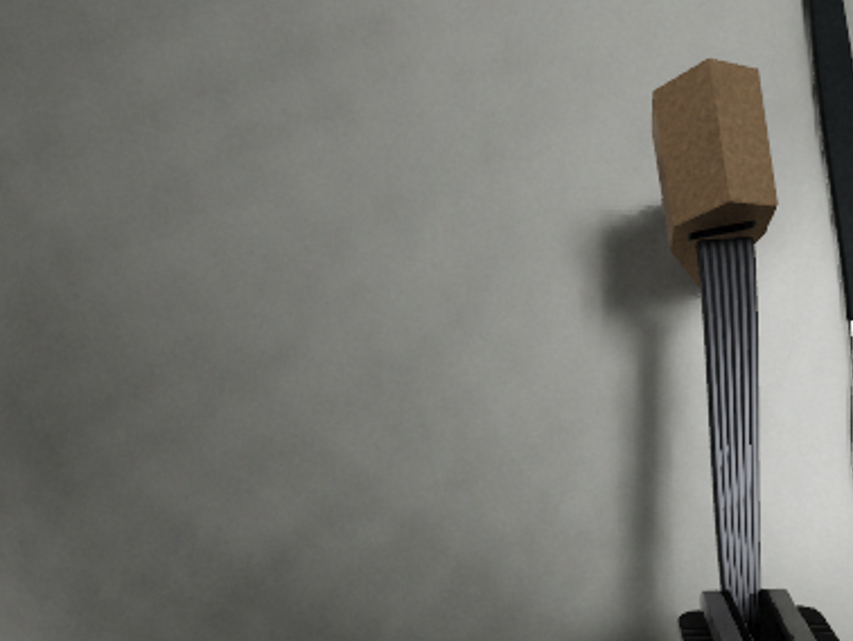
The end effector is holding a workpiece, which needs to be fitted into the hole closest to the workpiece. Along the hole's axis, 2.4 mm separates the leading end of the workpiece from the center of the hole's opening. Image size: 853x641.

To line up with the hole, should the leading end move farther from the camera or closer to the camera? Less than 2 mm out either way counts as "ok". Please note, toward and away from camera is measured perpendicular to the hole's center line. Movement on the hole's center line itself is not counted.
ok
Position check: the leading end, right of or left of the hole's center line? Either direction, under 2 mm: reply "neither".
neither
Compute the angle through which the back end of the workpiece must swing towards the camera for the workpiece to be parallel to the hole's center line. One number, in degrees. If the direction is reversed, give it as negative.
-8
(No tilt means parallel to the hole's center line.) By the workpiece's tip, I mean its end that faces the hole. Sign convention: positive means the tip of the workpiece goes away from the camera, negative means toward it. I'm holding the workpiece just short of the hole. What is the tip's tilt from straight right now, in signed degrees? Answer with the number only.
8
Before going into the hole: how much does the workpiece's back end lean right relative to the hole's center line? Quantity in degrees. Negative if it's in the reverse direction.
-6
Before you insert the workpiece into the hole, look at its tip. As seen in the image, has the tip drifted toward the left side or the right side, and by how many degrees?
The right side, 6 degrees
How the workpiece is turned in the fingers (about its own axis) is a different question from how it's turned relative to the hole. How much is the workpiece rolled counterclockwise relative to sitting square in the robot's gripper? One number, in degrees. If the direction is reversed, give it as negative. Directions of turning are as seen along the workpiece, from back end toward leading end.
0
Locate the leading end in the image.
(724, 238)
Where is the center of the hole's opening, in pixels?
(721, 230)
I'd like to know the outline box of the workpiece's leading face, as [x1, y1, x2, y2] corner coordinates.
[696, 234, 753, 242]
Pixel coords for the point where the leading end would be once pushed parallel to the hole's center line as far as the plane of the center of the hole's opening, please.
(723, 229)
